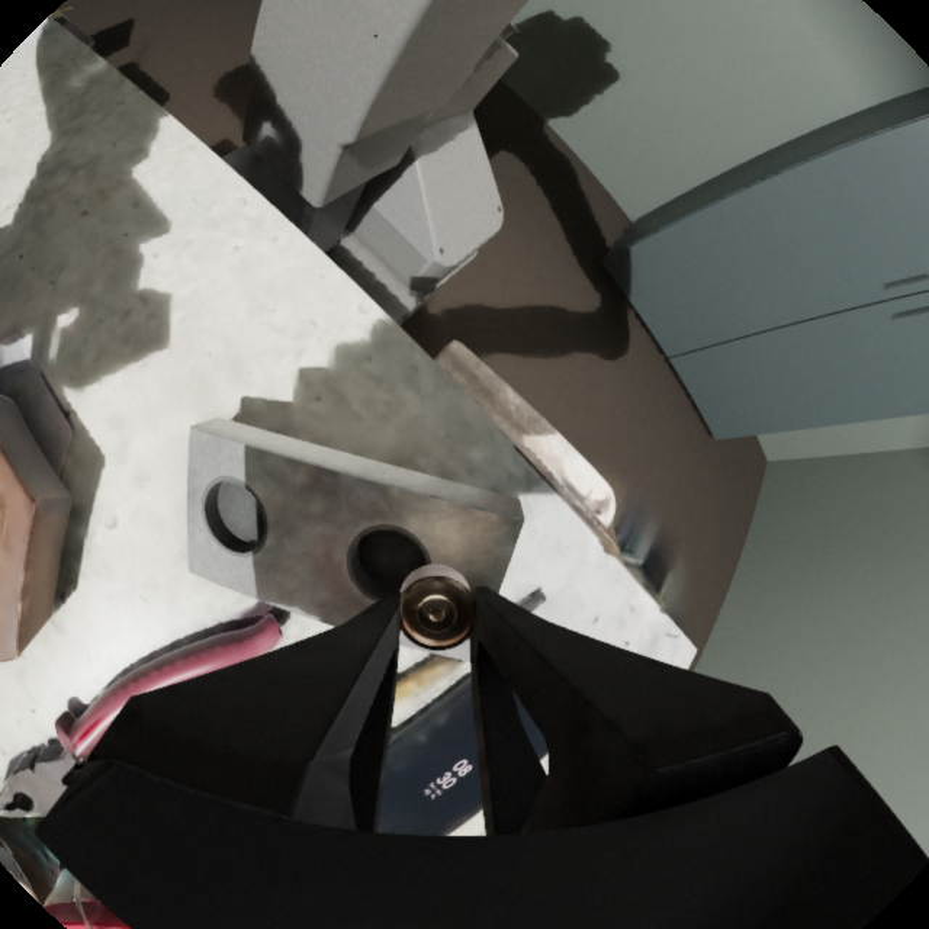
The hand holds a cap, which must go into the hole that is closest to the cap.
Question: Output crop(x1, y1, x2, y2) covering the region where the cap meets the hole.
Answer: crop(300, 450, 590, 740)
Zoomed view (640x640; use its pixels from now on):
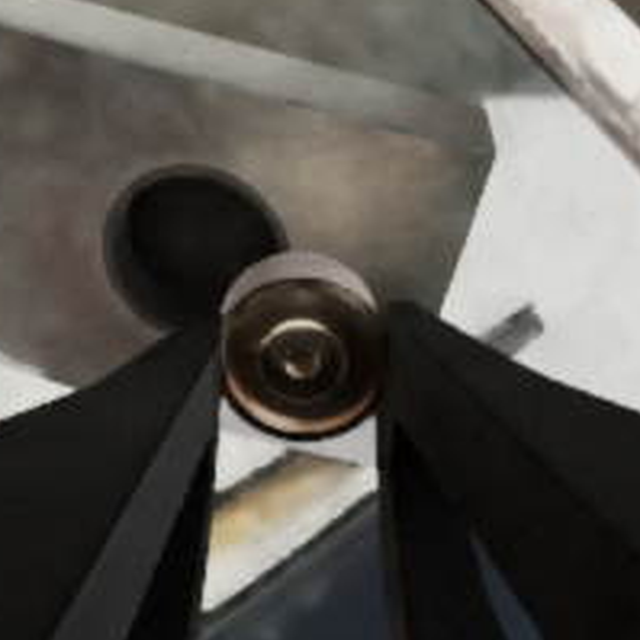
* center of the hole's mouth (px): [195, 258]
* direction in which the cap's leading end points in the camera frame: [-0.06, -0.08, 1.00]
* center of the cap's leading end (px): [299, 329]
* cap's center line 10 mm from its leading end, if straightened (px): [290, 379]

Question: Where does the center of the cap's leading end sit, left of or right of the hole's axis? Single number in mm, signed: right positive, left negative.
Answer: +15

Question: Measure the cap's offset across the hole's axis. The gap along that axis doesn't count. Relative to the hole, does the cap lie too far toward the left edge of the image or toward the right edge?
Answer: It lies too far toward the right edge.

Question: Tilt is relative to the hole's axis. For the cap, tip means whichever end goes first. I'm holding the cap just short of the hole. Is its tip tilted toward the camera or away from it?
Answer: Away from the camera.

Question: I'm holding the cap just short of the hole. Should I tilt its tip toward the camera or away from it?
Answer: Toward the camera.
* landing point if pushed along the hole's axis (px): [310, 265]
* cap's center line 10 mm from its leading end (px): [299, 364]
